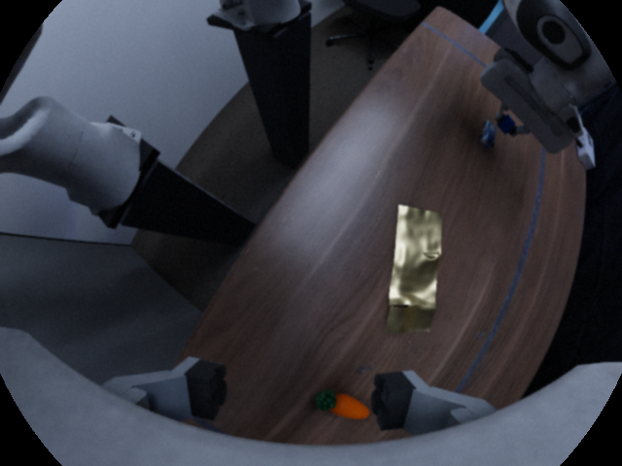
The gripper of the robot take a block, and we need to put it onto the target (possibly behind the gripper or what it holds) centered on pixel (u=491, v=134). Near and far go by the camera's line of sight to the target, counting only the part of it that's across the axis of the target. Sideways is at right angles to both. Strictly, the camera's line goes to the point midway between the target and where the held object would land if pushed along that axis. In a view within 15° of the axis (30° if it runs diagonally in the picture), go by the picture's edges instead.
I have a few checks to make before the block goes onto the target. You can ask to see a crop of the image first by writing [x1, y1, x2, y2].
[450, 90, 550, 190]
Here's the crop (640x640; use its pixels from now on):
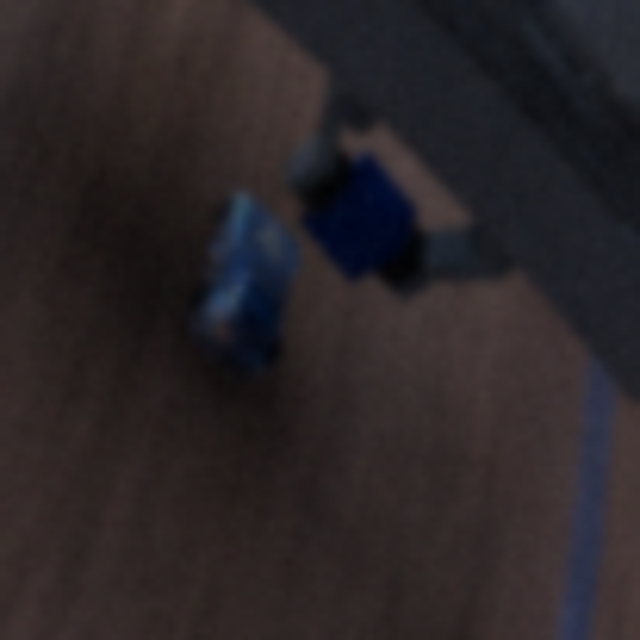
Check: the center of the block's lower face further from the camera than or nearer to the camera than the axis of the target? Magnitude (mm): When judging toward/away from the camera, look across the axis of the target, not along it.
Unclear from this view: probably between 3.0 mm nearer and 13.0 mm further. I'd look again from closer, or from another side.
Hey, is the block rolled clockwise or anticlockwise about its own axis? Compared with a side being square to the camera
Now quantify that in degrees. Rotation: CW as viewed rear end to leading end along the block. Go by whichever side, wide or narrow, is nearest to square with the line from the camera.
Hard to tell from this view: probably between 7° clockwise and 28° anticlockwise. A closer look or another angle would help.
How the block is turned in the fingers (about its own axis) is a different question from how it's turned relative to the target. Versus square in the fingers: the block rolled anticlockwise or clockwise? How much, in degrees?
Hard to tell from this view: probably between 36° clockwise and 0°. I'd look again from closer, or from another side.
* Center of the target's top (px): (268, 283)
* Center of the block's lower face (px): (335, 234)
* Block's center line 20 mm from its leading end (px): (374, 206)
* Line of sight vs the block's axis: 56°
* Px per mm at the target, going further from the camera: 1.6
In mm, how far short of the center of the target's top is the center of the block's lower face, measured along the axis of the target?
Unclear from this far: probably 3 to 58 mm. A closer look would help.
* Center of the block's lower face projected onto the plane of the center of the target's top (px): (274, 277)
